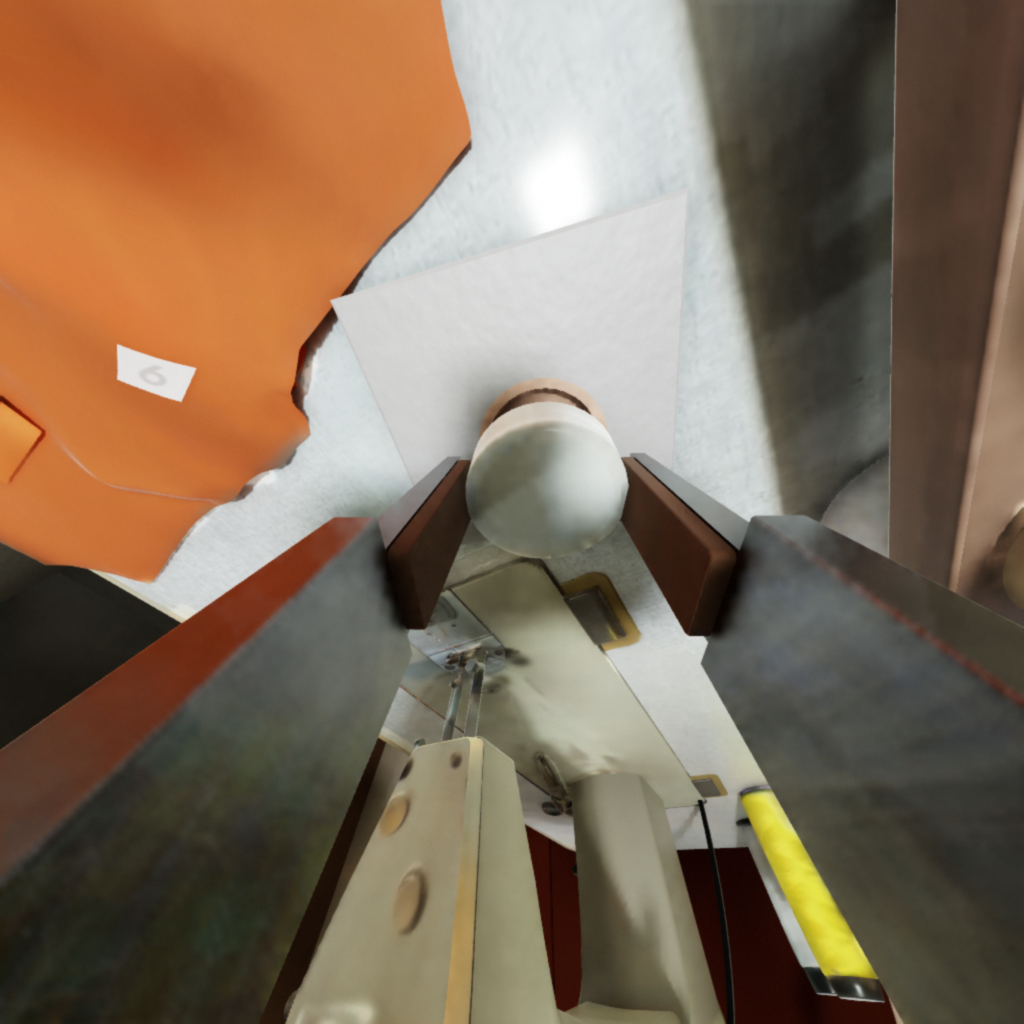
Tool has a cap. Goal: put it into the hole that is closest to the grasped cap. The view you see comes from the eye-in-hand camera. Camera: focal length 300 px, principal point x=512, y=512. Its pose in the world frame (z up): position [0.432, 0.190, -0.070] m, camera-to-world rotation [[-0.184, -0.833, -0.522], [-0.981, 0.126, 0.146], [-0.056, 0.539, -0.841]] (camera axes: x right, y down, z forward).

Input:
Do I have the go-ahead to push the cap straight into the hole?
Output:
No. Tilt the cap's rear end 6° towards the camera, pivoting on its leading end. Move the cap 4.2 mm away from the camera. Then slide it straight in.
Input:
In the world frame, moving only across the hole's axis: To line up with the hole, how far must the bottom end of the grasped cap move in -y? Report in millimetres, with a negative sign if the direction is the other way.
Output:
0.1
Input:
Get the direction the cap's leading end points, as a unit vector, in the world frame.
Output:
[0.10, -0.01, -0.99]
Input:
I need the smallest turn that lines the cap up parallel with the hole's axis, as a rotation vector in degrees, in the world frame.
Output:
[0, 6, 0]
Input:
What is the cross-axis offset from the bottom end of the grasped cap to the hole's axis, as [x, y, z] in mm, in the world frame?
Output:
[-4.2, -0.1, 0.0]
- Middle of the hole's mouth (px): x=542, y=446
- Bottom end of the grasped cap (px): x=543, y=471
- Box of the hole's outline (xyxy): [488, 388, 598, 494]
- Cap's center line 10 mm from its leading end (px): x=544, y=490
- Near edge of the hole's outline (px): x=537, y=388
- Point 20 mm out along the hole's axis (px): x=544, y=467
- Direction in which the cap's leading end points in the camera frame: [0.04, -0.62, 0.78]
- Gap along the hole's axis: 31.8 mm
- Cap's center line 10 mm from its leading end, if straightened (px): x=544, y=487
